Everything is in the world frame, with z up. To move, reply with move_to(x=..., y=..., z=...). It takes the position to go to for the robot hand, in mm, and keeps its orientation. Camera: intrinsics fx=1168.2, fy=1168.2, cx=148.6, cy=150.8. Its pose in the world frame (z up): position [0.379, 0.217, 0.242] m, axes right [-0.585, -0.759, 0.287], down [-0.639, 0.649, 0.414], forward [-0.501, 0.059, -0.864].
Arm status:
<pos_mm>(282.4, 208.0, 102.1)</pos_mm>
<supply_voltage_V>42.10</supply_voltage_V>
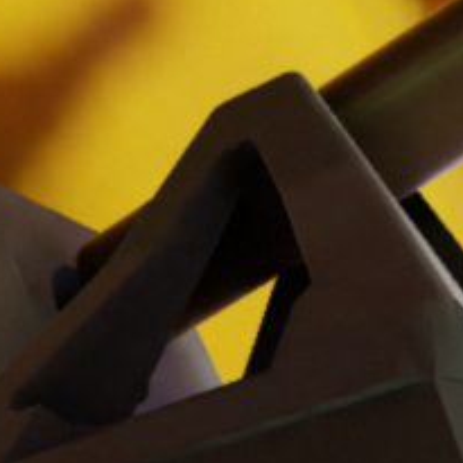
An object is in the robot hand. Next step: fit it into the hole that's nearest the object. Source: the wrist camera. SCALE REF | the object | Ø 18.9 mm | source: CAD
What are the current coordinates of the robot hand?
(282.4, 208.0, 102.1)

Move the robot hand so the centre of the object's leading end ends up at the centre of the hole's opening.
move_to(x=281.3, y=211.8, z=104.8)

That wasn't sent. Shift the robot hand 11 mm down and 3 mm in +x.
move_to(x=285.4, y=208.0, z=91.1)
